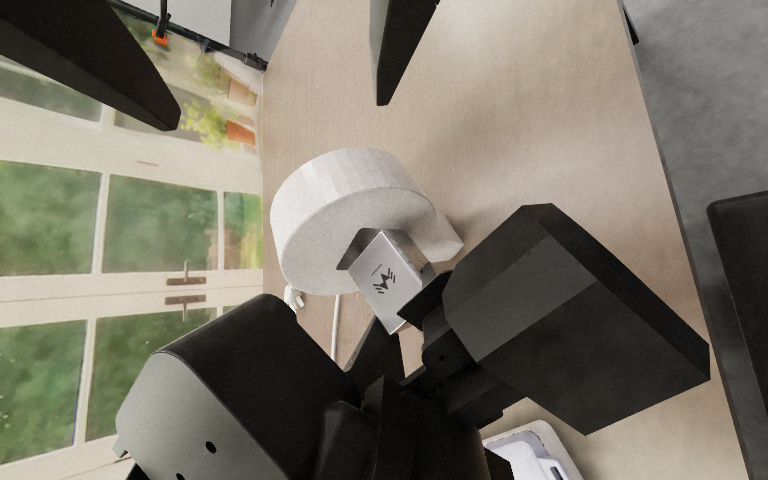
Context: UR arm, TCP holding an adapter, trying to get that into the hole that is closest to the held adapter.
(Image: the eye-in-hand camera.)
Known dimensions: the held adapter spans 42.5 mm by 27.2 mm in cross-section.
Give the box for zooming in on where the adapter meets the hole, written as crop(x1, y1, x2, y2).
crop(300, 200, 440, 340)
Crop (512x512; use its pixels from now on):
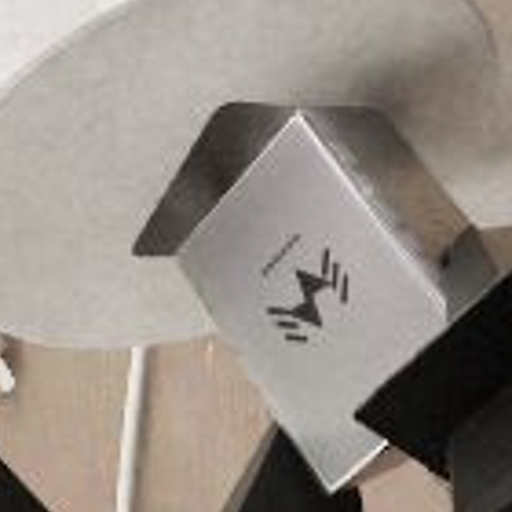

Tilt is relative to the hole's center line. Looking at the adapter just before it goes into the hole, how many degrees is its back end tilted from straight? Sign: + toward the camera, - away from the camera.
-10°

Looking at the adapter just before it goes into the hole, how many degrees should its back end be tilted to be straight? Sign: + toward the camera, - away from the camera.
+10°

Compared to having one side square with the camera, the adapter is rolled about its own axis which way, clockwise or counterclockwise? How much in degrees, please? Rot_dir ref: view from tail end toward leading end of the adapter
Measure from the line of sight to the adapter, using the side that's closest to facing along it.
counterclockwise, 30 degrees

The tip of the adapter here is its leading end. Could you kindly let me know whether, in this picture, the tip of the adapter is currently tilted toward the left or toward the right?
The tip is tilted toward the left.

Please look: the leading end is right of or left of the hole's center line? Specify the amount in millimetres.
right, 7.1 mm

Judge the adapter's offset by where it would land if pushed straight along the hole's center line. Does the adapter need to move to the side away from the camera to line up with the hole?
Yes

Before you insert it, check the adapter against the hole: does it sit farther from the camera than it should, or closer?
Closer

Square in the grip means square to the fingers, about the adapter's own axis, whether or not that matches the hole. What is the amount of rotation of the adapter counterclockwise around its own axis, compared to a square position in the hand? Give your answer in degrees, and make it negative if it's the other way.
+1

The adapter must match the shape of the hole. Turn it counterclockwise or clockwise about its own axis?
counterclockwise

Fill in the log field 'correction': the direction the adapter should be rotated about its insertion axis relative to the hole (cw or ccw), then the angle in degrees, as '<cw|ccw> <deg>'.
ccw 12

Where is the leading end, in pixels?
x=277, y=182

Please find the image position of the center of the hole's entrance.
x=236, y=185

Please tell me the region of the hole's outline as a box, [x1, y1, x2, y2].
[125, 99, 352, 258]

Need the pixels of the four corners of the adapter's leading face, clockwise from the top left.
x=302, y=100, x=387, y=106, x=255, y=249, x=164, y=260

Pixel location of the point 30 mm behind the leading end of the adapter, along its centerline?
x=369, y=311

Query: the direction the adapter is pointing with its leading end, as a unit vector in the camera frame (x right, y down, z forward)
[-0.55, -0.74, 0.39]

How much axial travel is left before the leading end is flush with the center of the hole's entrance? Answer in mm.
4.9 mm

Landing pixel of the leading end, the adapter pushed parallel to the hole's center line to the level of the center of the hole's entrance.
x=267, y=163

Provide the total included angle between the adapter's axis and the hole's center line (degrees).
14 degrees
